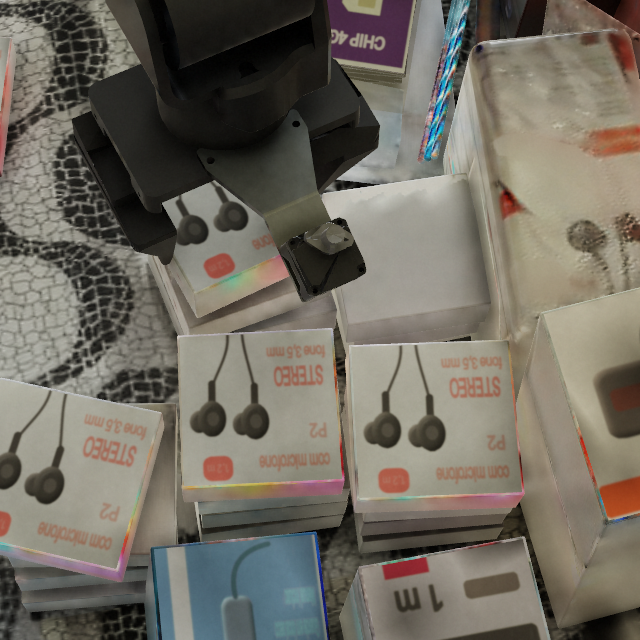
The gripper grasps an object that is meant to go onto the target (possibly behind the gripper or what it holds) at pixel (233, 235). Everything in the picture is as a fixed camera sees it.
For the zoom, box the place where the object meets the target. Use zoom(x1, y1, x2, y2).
zoom(40, 70, 420, 450)
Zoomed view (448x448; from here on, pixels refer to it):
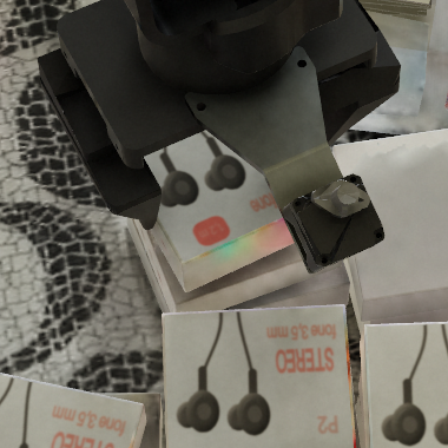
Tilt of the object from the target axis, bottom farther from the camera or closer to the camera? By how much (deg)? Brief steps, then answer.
If it were straight, the object would be seen about 25° from end-on
It's seen about 33° from end-on
Its tail end leans 33 - 25 = 8° farther from the camera, so its bottom points closer to the camera
Answer: 8° closer
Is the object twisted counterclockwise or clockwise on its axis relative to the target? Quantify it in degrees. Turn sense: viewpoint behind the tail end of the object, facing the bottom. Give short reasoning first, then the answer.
Across its bottom, its midline runs from (145, 223) to (307, 151)
Matched to the target, that would run from (142, 216) to (311, 158)
So it's rolled about 6° counterclockwise
Answer: 6° counterclockwise
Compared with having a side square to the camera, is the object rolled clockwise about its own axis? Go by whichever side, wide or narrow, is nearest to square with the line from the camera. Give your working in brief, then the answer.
Across its bottom, its midline runs from (145, 223) to (307, 151)
Square to the camera, that would run from (137, 195) to (317, 179)
So it's rolled about 22° counterclockwise
Answer: No
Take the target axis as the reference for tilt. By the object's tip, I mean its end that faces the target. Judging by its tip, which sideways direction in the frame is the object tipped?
Right
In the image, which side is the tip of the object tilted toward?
Right
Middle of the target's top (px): (228, 194)
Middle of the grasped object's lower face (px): (227, 187)
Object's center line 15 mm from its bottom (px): (225, 167)
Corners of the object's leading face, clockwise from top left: (107, 156), (267, 87), (350, 218), (185, 293)
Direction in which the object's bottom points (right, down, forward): [0.00, 0.49, 0.87]
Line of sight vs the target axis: 25°
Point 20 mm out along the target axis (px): (228, 173)
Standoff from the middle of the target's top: 7.2 mm
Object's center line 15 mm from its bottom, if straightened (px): (227, 171)
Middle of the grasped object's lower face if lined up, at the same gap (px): (228, 187)
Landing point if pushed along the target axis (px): (227, 194)
